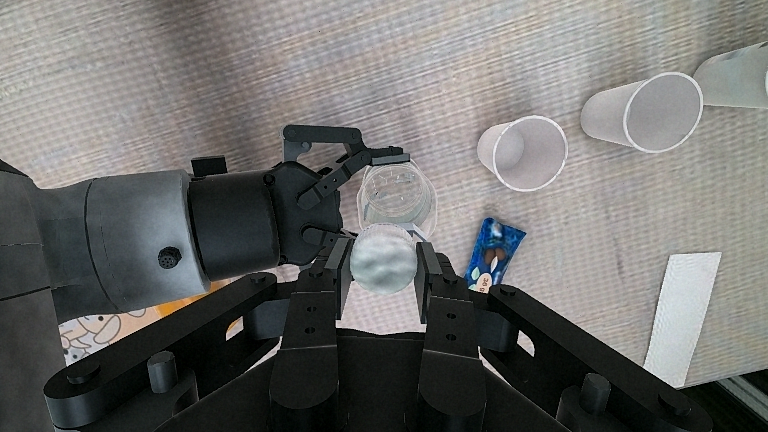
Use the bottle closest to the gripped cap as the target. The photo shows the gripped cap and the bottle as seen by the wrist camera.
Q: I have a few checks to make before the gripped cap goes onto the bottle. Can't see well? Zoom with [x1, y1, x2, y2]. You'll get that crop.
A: [290, 180, 430, 320]
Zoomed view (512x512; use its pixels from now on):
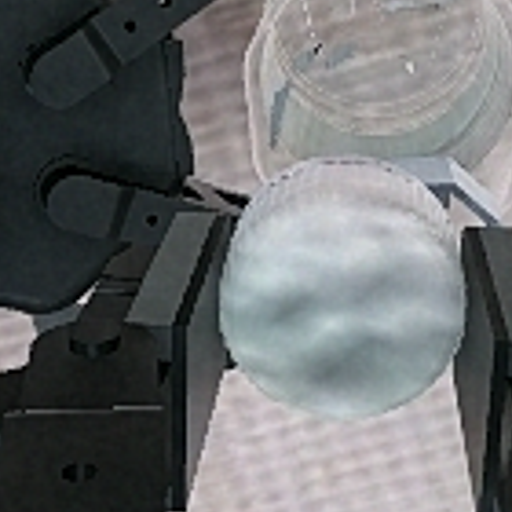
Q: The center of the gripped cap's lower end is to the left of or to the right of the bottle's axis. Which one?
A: Left
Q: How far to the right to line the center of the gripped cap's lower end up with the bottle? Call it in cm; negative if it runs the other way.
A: 1.08
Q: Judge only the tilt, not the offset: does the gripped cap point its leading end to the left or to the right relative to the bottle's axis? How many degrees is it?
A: Right, 2 deg
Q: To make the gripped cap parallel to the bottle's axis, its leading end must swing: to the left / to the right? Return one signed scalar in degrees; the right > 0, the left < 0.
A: -2
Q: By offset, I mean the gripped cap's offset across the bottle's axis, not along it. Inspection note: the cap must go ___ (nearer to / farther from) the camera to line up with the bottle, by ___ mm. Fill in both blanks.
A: Farther from, 4.0 mm
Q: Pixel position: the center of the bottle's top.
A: (421, 264)
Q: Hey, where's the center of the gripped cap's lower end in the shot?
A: (344, 261)
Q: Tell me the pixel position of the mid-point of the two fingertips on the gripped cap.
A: (342, 307)
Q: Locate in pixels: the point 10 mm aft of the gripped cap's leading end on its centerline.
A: (343, 291)
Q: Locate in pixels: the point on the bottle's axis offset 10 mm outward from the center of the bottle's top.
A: (426, 293)
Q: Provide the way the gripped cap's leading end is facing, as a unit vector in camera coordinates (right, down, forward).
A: [0.02, -0.29, 0.96]
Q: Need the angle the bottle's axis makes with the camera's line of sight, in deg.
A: 23 deg
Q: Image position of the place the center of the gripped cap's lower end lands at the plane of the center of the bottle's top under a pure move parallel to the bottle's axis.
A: (344, 245)
